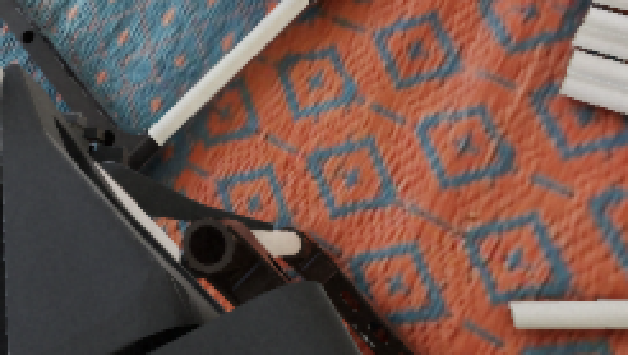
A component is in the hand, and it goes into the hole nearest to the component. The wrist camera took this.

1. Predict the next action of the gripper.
Swing the component's back end 19° toward the bottom of the picture, pivoting on its leading end. Shift the component 4 mm toward the top of the picture and 9 mm to the near side. Then guide it straight in.
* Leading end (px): (160, 258)
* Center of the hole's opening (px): (207, 244)
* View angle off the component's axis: 28°
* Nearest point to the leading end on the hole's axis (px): (185, 245)
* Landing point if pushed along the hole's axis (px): (185, 256)
